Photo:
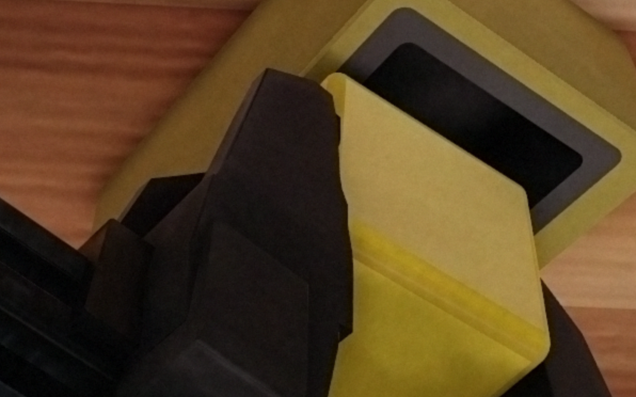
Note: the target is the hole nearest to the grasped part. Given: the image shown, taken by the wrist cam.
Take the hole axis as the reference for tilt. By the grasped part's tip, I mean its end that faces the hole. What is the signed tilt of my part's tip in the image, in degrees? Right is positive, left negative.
4°
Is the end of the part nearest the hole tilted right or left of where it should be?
right
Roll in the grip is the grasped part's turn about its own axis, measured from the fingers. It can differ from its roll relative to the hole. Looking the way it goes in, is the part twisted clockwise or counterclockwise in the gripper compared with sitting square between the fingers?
It's twisted counterclockwise in the gripper.
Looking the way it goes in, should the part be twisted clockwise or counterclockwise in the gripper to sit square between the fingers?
It should be twisted clockwise in the gripper.
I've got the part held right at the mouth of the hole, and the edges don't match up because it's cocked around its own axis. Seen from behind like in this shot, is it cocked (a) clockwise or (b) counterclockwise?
b
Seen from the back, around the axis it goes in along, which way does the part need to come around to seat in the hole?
Clockwise
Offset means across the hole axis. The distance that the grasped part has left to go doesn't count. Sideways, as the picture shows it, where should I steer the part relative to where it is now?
Further right
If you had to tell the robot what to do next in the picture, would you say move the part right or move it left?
I'd say move it right.
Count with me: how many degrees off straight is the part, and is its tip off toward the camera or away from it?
3 degrees, away from the camera.
